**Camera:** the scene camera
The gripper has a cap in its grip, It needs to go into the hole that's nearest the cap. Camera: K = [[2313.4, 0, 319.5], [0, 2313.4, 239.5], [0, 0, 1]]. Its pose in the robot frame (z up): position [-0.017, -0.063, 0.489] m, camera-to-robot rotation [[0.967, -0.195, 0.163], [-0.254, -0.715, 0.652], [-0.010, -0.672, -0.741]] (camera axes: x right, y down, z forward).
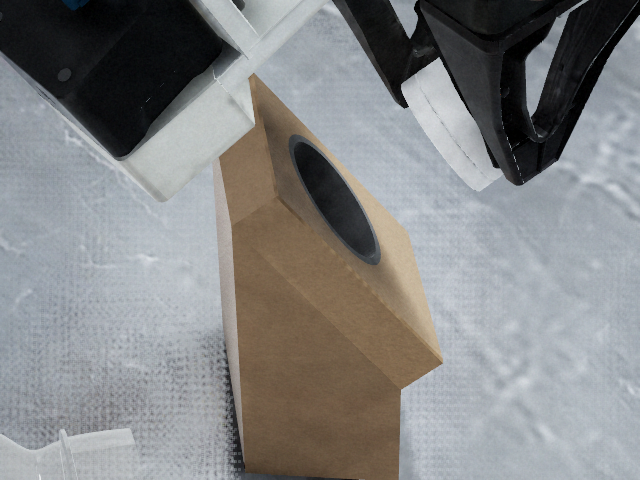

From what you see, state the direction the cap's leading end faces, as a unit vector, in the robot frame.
[-0.85, -0.08, -0.53]
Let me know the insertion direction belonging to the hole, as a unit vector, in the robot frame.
[-0.83, 0.01, -0.55]
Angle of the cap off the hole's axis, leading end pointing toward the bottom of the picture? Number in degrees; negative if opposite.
2
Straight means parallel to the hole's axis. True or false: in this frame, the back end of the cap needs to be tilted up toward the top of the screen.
False
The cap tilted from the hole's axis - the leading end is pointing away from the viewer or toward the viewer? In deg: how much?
Toward, 5 degrees
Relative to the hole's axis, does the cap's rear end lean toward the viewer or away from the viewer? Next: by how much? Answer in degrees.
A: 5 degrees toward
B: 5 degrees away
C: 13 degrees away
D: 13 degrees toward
B
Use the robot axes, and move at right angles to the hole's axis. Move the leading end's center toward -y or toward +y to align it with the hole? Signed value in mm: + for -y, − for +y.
-15.0
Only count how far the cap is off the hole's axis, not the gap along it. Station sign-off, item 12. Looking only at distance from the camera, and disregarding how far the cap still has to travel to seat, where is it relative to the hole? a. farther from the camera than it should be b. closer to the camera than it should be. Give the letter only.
b
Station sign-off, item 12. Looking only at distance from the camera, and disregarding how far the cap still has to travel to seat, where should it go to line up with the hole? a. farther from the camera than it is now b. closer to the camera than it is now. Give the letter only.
a
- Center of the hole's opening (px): [335, 199]
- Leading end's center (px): [440, 137]
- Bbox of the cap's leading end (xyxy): [400, 84, 479, 191]
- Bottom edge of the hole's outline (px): [373, 256]
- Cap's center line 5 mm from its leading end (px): [457, 125]
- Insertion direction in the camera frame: [-0.80, 0.53, 0.28]
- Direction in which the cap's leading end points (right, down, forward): [-0.79, 0.57, 0.20]
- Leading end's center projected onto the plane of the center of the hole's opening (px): [320, 217]
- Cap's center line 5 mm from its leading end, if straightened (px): [457, 126]
